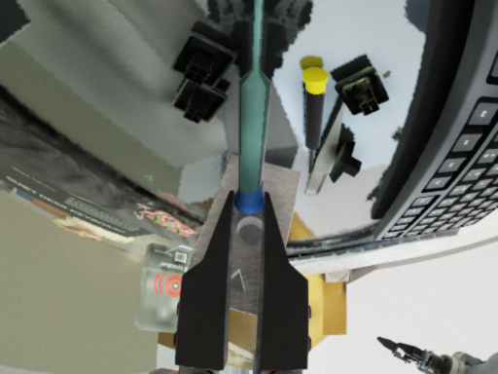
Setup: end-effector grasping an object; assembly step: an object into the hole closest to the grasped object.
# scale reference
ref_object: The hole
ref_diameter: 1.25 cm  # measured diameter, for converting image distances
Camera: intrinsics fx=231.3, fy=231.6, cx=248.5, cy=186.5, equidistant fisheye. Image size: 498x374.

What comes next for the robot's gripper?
Tilt the object's back end 14° to the near side, pivoting on its leading end. Shift the object 1.7 mm right and 4.4 mm to the near side. Then push it straight in.
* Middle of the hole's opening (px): [250, 229]
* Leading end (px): [249, 202]
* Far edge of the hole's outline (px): [252, 216]
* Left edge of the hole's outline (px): [236, 228]
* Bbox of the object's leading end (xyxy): [233, 191, 264, 215]
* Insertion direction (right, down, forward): [-0.03, 0.47, 0.88]
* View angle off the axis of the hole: 18°
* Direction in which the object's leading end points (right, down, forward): [-0.03, 0.67, 0.74]
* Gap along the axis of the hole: 18.4 mm
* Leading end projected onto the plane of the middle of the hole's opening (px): [248, 219]
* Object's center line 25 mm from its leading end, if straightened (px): [252, 166]
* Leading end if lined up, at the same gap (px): [253, 214]
